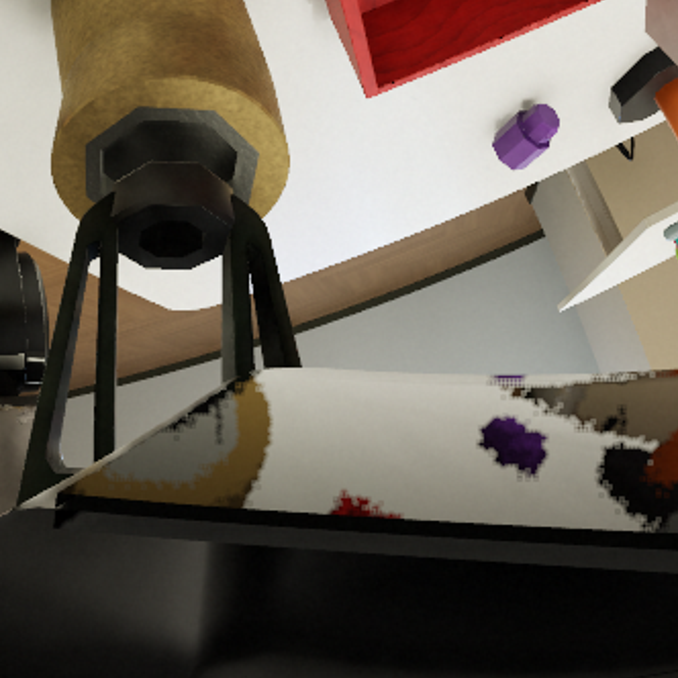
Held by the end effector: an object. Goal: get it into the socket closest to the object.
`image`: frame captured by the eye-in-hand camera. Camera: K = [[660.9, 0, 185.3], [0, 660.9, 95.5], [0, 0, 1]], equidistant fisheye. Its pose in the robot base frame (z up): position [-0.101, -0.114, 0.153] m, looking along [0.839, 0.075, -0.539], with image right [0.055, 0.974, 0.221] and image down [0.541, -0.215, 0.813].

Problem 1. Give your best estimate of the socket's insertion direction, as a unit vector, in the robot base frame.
[0.36, 0.16, -0.92]
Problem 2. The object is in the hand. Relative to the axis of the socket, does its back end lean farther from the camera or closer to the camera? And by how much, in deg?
7° farther
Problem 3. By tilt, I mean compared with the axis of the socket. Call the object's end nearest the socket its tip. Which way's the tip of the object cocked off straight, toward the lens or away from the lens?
Toward
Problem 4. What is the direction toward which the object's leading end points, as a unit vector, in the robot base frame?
[0.25, 0.17, -0.95]
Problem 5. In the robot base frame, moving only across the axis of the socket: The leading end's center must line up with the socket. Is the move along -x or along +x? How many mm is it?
1.9 mm -x
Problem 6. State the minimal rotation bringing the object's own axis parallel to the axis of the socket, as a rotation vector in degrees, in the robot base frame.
[0, -7, -1]
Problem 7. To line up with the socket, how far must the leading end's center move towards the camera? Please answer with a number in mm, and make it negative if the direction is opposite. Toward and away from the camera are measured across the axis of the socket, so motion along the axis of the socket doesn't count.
2.0
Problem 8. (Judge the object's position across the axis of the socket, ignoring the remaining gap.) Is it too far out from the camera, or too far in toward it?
Too far out from the camera, 2.0 mm.
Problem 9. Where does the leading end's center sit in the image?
[171, 197]
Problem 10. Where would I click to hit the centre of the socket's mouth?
[170, 175]
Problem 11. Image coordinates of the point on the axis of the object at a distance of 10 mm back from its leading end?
[171, 235]
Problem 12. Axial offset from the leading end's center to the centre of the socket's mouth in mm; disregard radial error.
4.4 mm
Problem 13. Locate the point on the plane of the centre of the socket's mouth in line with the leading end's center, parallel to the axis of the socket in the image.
[170, 182]
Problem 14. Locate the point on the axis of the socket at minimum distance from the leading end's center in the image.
[170, 190]
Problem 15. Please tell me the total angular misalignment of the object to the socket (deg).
7
